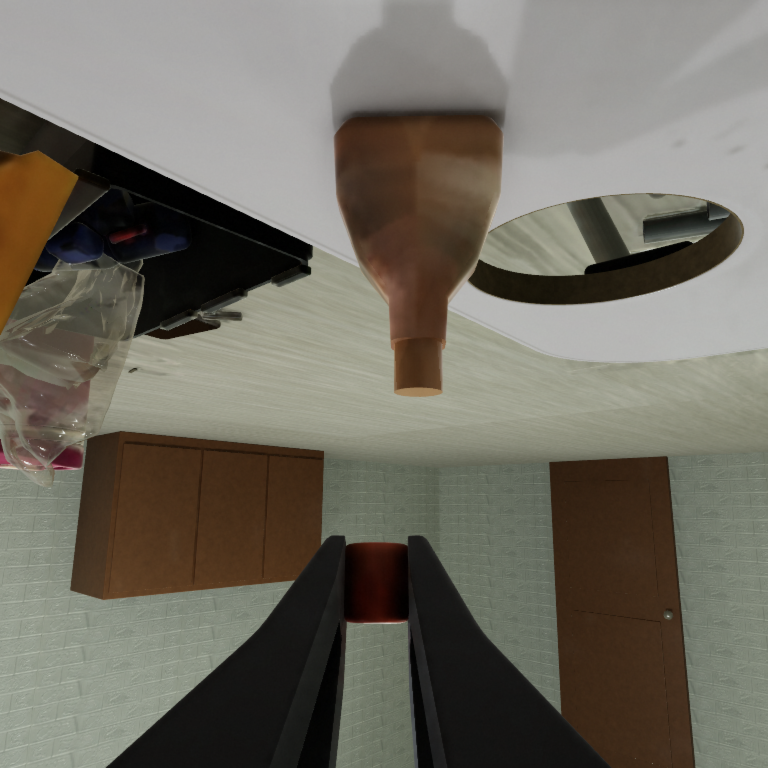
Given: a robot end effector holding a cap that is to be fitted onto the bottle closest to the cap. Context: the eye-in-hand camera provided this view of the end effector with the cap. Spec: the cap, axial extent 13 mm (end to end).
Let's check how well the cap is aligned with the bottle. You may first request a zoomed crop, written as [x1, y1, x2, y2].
[200, 280, 580, 660]
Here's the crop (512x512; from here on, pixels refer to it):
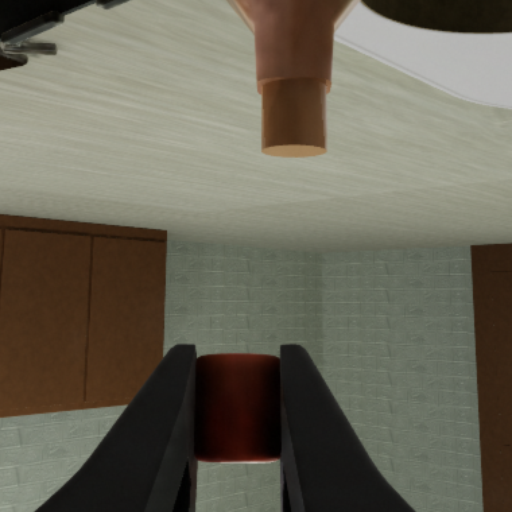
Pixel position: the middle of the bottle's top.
(294, 151)
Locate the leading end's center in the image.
(238, 356)
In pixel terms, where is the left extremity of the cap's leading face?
(192, 356)
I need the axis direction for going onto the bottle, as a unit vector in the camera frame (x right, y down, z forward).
[0.01, -0.98, 0.21]
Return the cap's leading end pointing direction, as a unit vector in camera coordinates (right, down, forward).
[0.00, -0.94, 0.35]
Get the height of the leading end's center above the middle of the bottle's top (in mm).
28.3
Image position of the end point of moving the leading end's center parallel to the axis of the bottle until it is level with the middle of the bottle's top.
(240, 154)
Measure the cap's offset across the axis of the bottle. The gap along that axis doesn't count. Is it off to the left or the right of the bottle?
left
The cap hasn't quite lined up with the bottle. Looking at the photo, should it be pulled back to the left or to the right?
It should be pulled back to the right.
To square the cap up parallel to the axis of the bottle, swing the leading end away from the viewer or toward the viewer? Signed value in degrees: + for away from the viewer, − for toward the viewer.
-9
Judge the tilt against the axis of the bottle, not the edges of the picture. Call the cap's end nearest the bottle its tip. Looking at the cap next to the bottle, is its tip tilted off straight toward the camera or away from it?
Its tip is tilted off away from the camera.
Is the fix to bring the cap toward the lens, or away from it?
Toward the lens, 2.8 mm.
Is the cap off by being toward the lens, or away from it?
Away from the lens, 2.8 mm.
